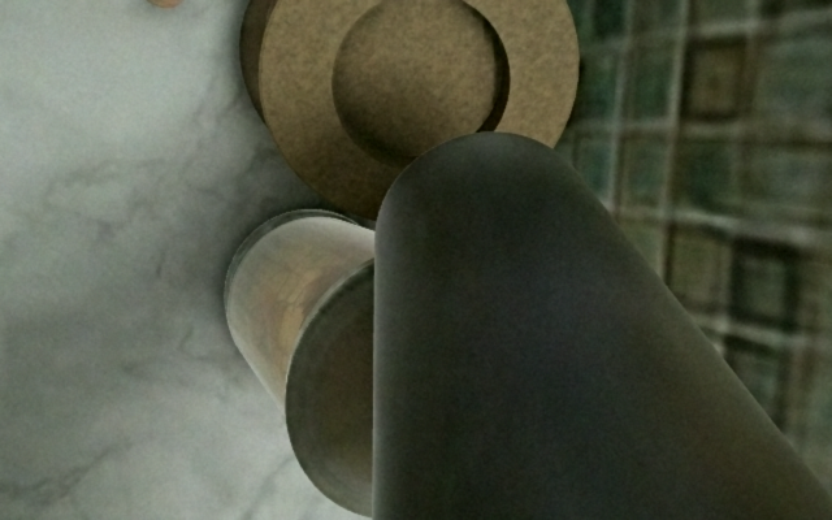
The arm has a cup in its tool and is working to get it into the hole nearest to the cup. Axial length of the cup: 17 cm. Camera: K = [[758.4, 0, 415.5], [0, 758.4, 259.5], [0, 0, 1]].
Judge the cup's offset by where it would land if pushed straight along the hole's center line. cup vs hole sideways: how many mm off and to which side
3.5 mm, right
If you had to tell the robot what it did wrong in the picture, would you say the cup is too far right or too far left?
I'd say it's too far right.
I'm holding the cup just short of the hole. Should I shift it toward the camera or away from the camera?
I should shift it toward the camera.
